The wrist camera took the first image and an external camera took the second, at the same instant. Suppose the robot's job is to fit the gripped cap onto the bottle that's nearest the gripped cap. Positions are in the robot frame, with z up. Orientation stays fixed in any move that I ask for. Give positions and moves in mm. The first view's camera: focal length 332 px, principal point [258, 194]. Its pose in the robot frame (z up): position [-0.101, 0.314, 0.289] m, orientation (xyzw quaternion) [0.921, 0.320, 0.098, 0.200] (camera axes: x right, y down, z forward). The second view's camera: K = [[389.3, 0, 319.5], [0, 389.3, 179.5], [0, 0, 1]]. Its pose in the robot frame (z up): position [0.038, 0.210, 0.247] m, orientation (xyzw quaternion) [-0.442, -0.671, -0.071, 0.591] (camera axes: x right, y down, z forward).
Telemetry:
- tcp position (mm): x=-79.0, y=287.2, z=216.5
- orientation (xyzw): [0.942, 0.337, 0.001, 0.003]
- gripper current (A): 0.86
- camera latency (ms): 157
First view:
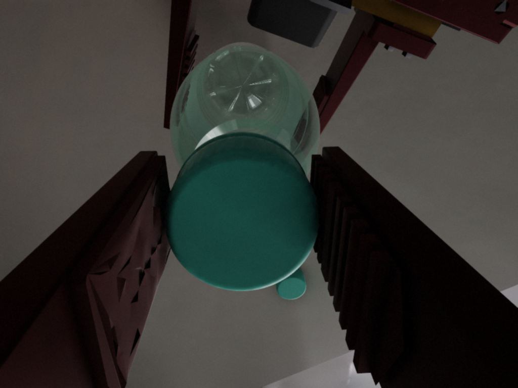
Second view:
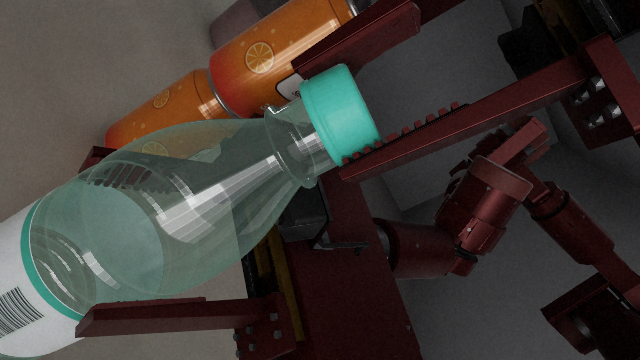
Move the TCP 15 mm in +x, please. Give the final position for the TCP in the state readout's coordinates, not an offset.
x=-64.0, y=287.2, z=216.5
